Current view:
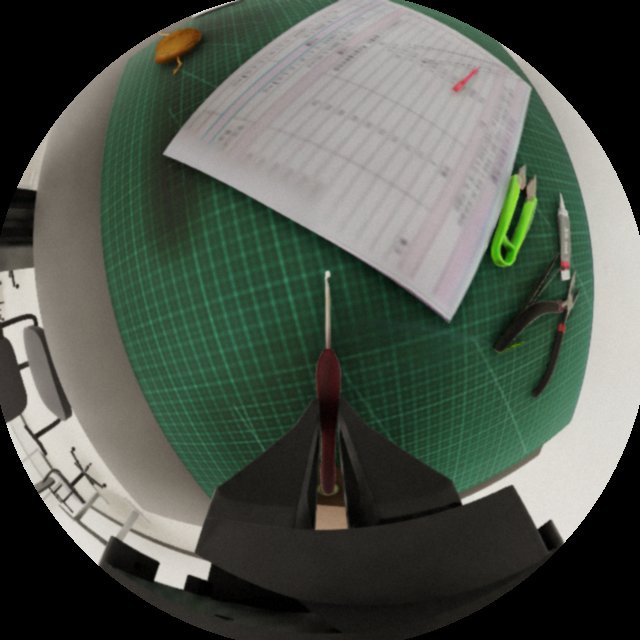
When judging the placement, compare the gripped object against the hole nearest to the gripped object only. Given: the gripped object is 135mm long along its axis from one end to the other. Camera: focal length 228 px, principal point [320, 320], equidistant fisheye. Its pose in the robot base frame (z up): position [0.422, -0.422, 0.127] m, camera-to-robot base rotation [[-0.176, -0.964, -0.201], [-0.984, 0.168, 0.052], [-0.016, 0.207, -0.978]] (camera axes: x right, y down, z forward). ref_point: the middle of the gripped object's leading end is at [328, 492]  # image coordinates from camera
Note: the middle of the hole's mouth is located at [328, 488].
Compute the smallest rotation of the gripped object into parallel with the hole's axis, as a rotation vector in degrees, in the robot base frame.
[-1, -3, 0]
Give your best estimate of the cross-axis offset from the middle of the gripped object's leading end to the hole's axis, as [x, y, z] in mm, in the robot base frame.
[0.0, -0.1, -5.4]
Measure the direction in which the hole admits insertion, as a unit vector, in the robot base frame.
[-0.99, 0.17, 0.00]
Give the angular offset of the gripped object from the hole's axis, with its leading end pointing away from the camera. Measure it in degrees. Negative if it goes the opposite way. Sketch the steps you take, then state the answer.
Leading end at [328, 492]
50 mm back along its center line: [328, 436]
If it were straight, that would be at [329, 440]
The difference has a component of 3.5 px farther from the camera
At about 1.21 px/mm, that's 3.5 / 1.21 = 2.9 mm
Its back end leans asin(2.9 / 50) = 3° that way, so its leading end points closer to the camera
So: -3
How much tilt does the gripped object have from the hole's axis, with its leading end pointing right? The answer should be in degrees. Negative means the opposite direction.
0
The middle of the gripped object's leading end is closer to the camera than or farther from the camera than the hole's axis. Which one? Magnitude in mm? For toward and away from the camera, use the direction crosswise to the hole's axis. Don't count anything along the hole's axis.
5.4 mm closer
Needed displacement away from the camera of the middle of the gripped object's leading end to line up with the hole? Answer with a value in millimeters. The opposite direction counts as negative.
5.4
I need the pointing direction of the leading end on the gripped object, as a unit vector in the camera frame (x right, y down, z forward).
[0.01, 0.99, 0.15]
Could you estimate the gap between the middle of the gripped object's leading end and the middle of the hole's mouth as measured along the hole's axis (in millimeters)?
2.9
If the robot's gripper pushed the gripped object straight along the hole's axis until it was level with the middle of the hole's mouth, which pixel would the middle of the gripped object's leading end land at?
[328, 494]
